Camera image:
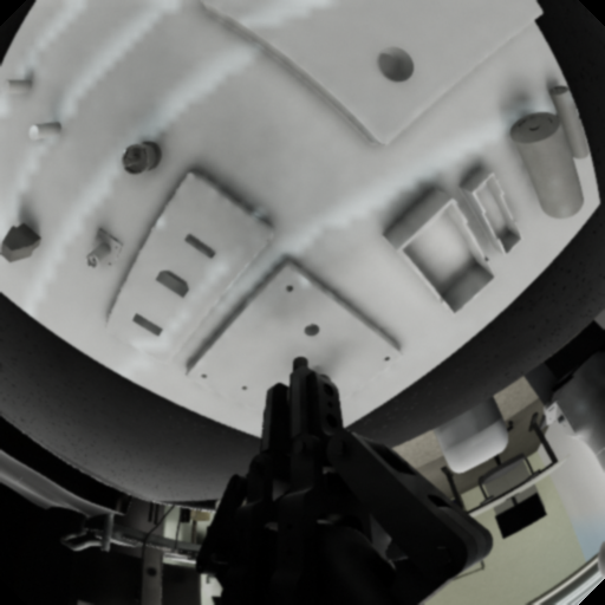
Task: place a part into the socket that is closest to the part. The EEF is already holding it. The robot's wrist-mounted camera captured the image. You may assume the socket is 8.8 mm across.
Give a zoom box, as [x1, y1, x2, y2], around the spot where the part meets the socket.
[240, 270, 360, 390]
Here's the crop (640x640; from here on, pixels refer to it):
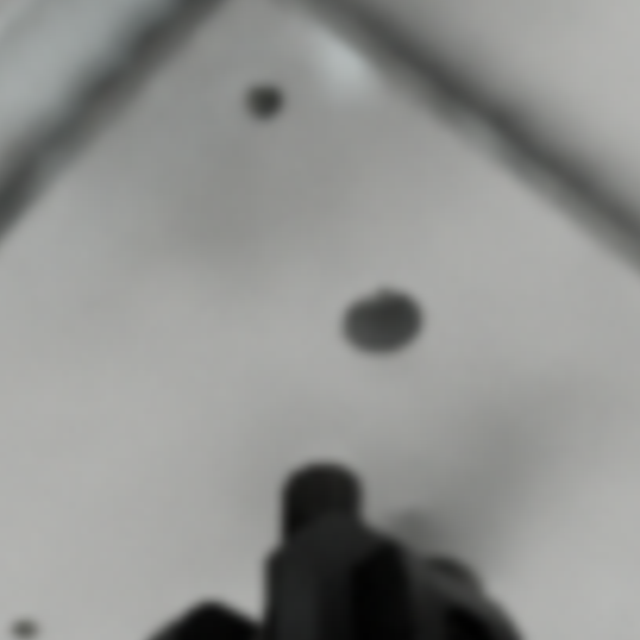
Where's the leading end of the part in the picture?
(321, 487)
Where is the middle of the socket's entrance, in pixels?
(382, 322)
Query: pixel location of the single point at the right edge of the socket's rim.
(422, 316)
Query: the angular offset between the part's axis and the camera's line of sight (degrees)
47 degrees
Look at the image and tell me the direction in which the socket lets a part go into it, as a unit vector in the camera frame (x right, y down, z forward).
[-0.10, -0.57, 0.82]
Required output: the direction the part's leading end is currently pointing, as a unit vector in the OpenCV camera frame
[0.00, -0.58, 0.81]
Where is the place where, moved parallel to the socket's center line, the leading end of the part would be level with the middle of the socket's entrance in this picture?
(306, 366)
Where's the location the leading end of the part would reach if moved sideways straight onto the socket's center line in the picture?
(405, 442)
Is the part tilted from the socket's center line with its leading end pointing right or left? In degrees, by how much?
Unclear from this view: probably between 3 degrees left and 28 degrees right. A closer look or another angle would help.
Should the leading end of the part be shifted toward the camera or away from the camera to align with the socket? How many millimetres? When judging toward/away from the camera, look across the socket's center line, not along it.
Toward, 4.7 mm
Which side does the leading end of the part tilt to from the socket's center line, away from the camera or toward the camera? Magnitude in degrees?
Unclear from this view: probably between 15 degrees toward and 16 degrees away. A closer look or another angle would help.
